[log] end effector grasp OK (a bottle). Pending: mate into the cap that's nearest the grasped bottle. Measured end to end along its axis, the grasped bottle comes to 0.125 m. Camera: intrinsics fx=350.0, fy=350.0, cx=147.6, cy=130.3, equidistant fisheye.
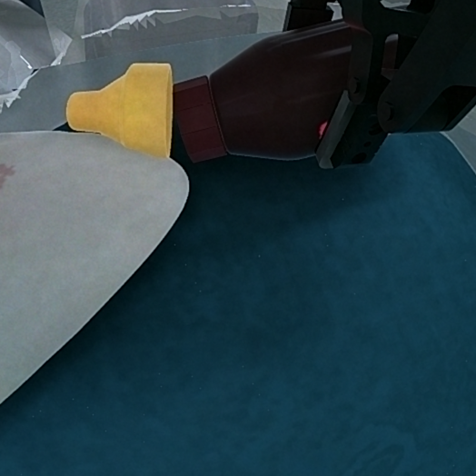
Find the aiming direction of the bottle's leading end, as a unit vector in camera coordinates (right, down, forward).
[-0.93, 0.24, 0.26]
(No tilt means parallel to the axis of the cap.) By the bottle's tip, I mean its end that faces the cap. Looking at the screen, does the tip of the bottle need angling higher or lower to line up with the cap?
Higher
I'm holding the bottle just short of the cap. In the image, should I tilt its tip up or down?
Up
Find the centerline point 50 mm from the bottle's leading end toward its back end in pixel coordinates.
(291, 95)
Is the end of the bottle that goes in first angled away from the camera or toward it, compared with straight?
away
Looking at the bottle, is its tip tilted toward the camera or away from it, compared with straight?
away
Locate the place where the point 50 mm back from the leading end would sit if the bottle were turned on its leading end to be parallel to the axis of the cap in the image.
(291, 126)
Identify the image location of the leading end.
(184, 123)
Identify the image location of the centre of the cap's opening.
(169, 113)
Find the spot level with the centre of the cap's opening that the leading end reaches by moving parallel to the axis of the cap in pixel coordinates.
(170, 123)
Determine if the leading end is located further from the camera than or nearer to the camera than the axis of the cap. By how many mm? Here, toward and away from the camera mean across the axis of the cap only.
Unclear from this view: probably between 1.0 mm nearer and 26.0 mm further. A closer look or another angle would help.
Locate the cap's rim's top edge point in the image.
(170, 68)
